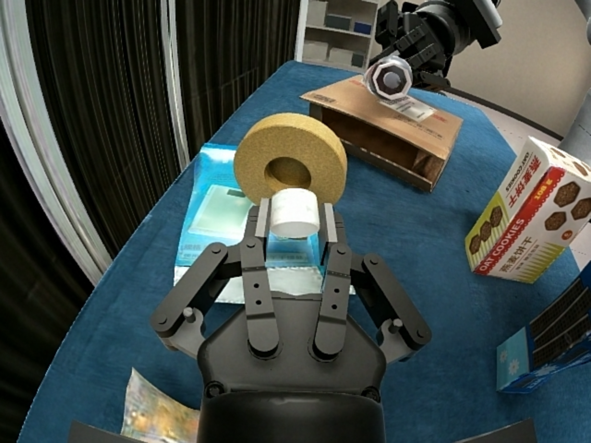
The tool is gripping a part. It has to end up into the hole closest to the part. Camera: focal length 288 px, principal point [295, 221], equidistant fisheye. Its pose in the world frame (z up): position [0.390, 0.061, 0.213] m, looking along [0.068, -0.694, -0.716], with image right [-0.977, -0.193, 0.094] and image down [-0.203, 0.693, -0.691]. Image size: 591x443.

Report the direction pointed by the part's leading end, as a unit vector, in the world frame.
[0.24, -0.90, 0.37]
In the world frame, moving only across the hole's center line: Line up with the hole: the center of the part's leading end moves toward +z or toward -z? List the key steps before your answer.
Move to the right ≈ -9.8 mm, along [-0.99, 0.00, -0.17]
Move further from the camera ≈ 8.3 mm, along [0.17, 0.00, -0.99]
z: -9.8 × -0.17 + 8.3 × -0.99 = -6.6 mm
Answer: -z
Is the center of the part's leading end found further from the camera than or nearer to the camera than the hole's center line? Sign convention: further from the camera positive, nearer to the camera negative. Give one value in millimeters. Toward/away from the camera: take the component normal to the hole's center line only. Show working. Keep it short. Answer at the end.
Leading end at [294, 198], hole at [287, 177]
Gap along the axis ≈ 30.8 mm
Pushed straight in, it lands at [301, 173]
Its miss has a component of 8.4 px nearer to the camera
Scale that way ≈ 1.02 px/mm
Offset = 8.4 / 1.02 = 8.2 mm
Answer: -8.2
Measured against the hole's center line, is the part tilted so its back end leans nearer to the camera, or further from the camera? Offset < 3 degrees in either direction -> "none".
further
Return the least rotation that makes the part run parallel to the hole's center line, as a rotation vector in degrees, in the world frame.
[22, 0, -14]
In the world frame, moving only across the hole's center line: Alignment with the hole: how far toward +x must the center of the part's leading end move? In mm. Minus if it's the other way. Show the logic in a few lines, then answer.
Move to the right ≈ -9.8 mm, along [-0.99, 0.00, -0.17]
Move further from the camera ≈ 8.3 mm, along [0.17, 0.00, -0.99]
x: -9.8 × -0.99 + 8.3 × 0.17 = 11.1 mm
Answer: 11.1
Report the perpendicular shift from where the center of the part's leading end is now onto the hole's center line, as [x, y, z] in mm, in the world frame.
[11.0, 0.0, -6.5]
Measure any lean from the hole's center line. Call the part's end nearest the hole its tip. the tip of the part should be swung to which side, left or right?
right
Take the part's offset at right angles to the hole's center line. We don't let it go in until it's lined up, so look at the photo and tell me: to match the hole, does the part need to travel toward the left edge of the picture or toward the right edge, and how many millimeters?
Toward the left edge, 9.8 mm
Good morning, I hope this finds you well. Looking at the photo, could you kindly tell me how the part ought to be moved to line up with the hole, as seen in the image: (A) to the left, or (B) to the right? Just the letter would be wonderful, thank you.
A
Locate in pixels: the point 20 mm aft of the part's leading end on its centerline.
[294, 225]
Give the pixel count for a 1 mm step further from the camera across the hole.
1.0
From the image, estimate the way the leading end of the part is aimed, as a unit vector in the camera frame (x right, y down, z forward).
[-0.02, -0.93, 0.38]
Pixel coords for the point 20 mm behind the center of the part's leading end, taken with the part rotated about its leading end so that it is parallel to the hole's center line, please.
[288, 218]
